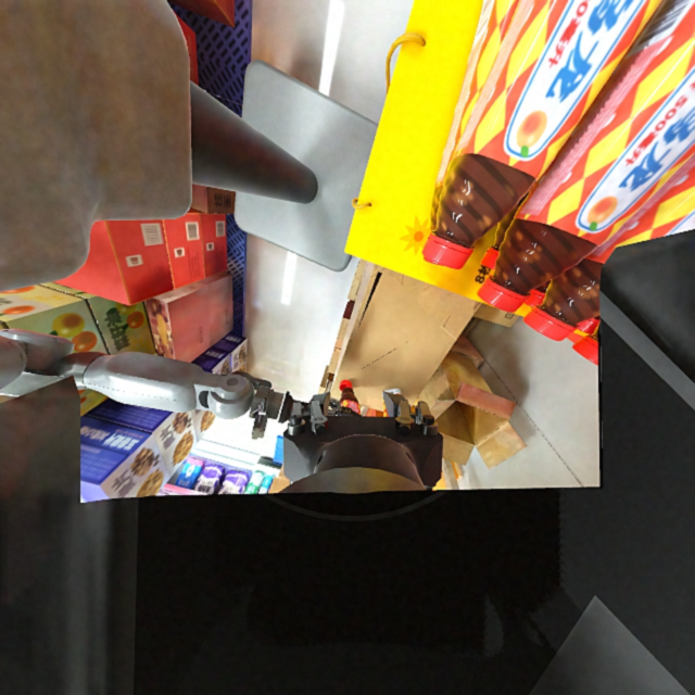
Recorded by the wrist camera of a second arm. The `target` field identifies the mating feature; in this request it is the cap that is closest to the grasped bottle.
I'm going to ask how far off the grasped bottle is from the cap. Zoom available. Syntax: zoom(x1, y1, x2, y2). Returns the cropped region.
zoom(290, 330, 400, 440)
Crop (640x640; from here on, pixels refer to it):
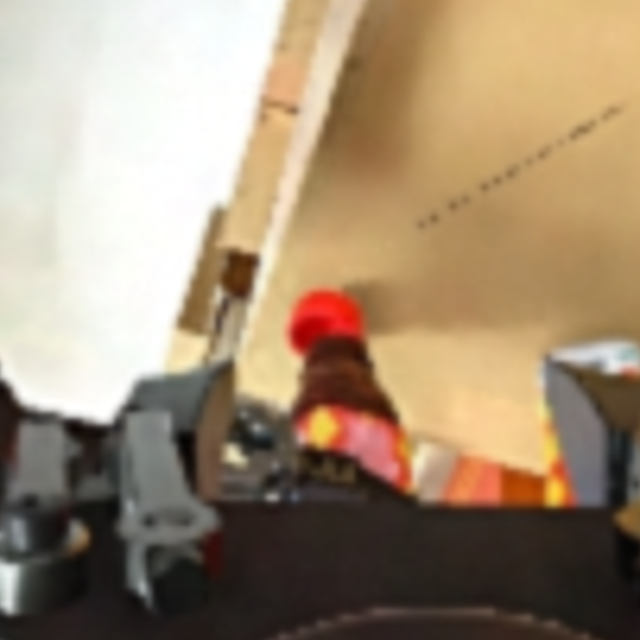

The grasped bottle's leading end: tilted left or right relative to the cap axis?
left

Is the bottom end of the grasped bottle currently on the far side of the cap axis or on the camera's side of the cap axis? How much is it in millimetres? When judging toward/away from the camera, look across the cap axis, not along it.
Hard to tell from this view: probably between 10.0 mm to the camera's side and 10.0 mm to the far side. I'd look again from closer, or from another side.
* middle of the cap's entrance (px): (323, 338)
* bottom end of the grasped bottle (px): (337, 355)
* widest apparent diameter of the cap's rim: 65 px
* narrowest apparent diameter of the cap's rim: 48 px
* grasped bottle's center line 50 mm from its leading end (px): (341, 430)
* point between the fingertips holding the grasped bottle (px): (397, 544)
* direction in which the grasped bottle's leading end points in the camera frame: [-0.04, -0.56, 0.83]
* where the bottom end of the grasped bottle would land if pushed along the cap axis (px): (338, 344)
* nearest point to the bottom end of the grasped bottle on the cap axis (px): (322, 349)
